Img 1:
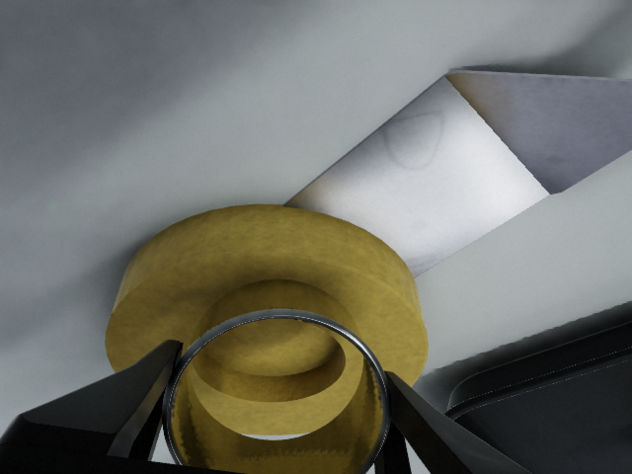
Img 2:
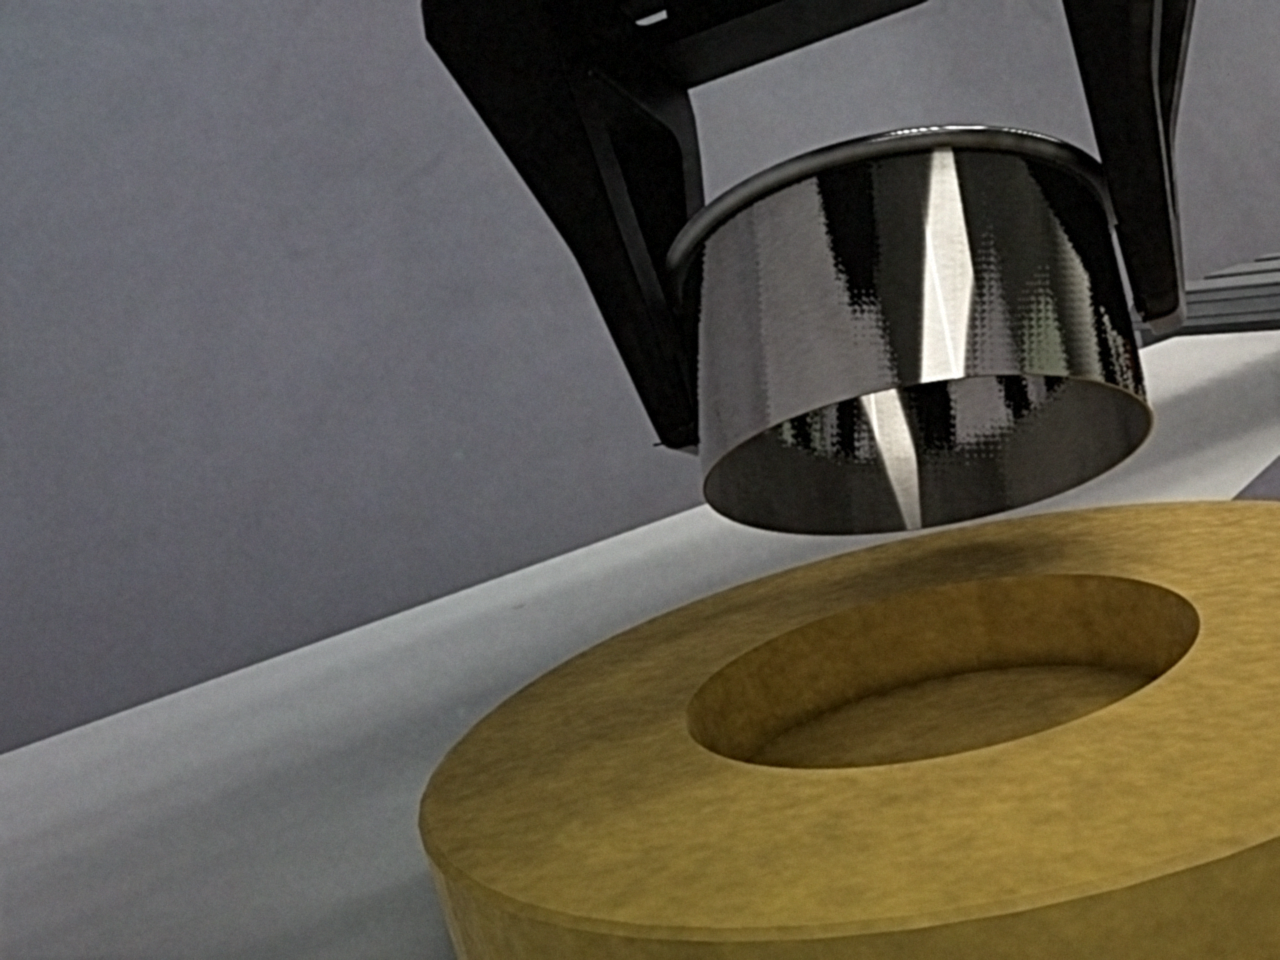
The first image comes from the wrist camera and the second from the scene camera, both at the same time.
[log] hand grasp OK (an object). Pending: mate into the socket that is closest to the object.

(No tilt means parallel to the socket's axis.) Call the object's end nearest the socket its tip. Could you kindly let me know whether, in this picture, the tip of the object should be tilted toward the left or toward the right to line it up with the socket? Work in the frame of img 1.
The tip should be tilted toward the right.
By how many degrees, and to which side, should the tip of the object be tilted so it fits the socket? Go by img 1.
2° to the right
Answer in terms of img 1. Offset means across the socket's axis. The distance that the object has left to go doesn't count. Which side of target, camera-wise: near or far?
Near.
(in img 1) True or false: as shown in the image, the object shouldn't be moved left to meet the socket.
False
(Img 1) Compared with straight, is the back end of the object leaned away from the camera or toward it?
Toward the camera
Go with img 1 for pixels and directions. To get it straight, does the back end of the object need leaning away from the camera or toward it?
Away from the camera
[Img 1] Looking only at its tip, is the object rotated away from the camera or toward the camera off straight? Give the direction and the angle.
Away from the camera, 30°
